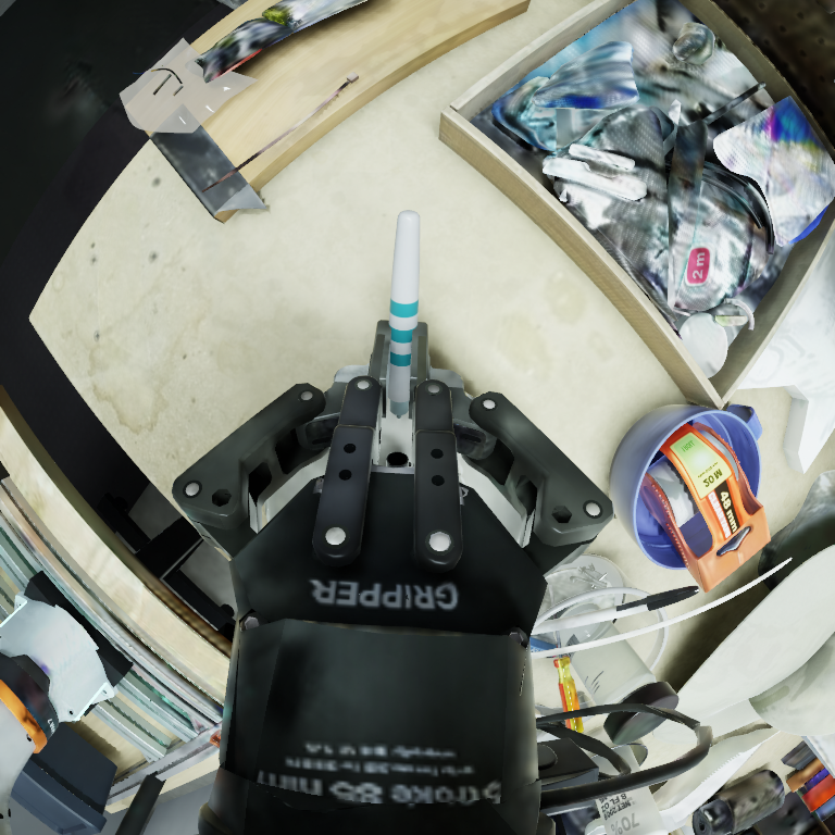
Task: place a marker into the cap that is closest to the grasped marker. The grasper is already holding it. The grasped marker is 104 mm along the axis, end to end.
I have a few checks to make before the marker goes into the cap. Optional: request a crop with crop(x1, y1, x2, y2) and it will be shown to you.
crop(310, 370, 450, 510)
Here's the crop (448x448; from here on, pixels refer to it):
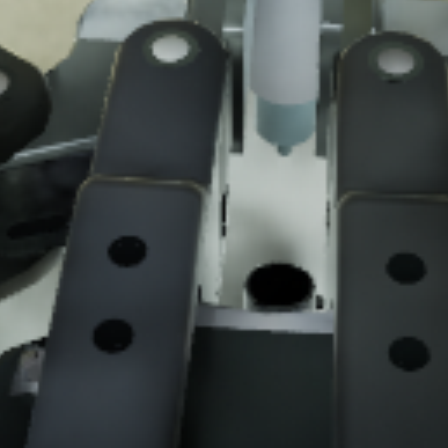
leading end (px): (284, 153)
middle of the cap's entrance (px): (279, 285)
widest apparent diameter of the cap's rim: 63 px
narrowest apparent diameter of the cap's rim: 43 px
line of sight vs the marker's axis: 43°
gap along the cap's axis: 30 mm
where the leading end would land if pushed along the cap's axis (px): (281, 297)
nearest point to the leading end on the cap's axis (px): (281, 142)

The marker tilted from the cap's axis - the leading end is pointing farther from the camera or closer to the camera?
farther

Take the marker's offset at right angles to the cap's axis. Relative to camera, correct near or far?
Far

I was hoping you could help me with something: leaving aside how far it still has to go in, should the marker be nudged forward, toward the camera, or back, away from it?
back
